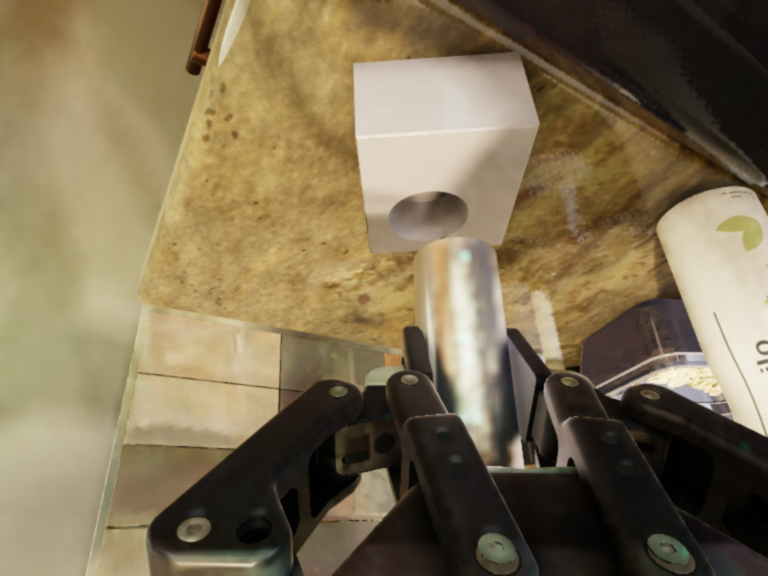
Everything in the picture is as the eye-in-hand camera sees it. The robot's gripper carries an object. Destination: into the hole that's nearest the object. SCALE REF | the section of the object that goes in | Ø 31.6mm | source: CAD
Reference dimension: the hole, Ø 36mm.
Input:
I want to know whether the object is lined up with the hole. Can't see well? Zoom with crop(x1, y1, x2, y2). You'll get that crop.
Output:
crop(170, 40, 620, 490)
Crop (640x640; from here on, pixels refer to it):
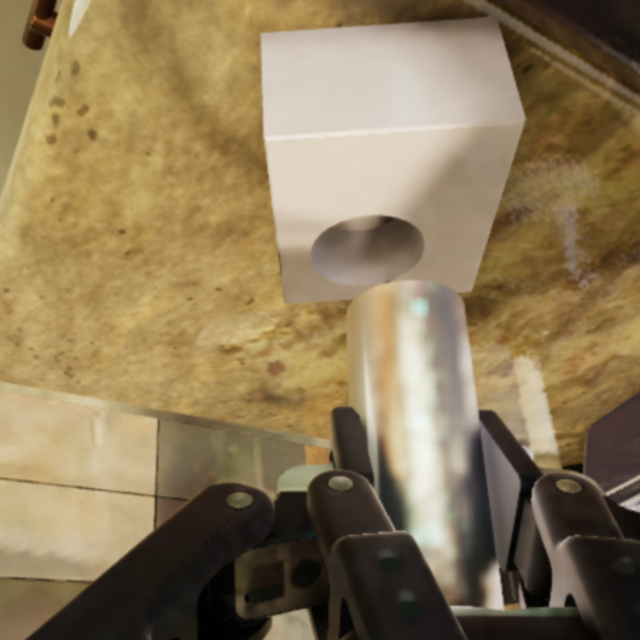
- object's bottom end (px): [404, 311]
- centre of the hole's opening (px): [367, 252]
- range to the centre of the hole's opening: 21.6 cm
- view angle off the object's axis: 59°
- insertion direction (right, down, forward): [-0.05, -0.88, 0.48]
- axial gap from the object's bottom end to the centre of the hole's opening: 32.4 mm
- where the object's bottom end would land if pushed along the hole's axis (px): [391, 216]

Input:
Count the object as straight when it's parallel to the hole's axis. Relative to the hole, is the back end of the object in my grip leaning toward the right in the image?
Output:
No

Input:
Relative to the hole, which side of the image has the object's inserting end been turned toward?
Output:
Right

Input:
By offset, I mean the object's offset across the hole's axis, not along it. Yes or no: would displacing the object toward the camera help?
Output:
No

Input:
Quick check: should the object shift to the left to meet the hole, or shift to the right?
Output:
It should shift to the left.

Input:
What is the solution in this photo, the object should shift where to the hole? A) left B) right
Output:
A
